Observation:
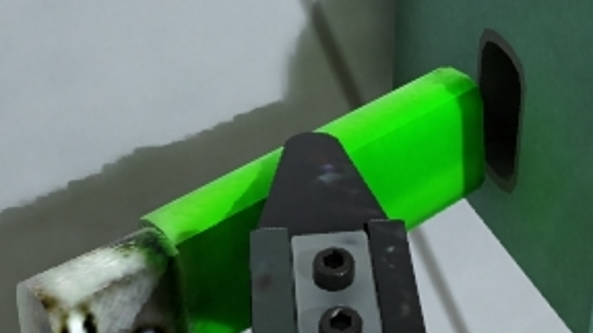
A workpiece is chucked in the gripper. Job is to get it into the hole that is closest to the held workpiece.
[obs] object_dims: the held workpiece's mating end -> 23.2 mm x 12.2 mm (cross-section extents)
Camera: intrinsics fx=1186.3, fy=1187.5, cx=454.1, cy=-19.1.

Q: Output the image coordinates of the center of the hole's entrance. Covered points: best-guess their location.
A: (497, 111)
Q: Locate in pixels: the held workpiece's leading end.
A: (460, 128)
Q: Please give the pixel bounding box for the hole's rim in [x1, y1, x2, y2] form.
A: [475, 40, 521, 181]
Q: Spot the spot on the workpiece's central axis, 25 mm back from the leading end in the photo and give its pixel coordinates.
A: (351, 184)
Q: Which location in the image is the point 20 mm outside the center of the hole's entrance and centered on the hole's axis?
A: (395, 136)
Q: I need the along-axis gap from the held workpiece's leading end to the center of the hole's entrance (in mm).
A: 5.6
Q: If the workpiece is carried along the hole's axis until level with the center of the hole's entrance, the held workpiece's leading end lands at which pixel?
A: (487, 121)
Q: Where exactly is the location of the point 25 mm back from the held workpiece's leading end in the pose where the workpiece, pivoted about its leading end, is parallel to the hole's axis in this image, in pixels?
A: (329, 159)
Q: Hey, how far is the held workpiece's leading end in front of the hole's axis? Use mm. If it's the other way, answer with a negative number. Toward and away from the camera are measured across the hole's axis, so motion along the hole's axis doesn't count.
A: -5.0
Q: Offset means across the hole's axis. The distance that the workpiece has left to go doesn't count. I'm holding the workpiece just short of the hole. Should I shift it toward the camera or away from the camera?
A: I should shift it toward the camera.
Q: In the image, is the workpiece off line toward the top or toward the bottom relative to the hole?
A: Toward the bottom
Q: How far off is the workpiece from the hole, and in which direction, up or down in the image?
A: 1.3 mm down
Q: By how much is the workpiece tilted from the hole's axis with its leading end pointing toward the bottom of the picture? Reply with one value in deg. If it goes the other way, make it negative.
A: -11
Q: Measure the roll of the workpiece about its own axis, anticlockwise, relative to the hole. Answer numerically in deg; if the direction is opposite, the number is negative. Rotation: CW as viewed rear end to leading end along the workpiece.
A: +6
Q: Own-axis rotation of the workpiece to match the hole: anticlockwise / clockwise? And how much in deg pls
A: 6° clockwise
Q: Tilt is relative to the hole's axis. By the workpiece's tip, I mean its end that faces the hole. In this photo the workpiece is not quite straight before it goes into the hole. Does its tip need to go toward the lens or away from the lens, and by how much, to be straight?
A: Toward the lens, 13°
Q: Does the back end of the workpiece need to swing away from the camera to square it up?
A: Yes
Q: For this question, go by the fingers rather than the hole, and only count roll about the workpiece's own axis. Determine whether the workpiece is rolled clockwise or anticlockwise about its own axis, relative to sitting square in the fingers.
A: Anticlockwise
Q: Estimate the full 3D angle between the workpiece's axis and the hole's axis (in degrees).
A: 17
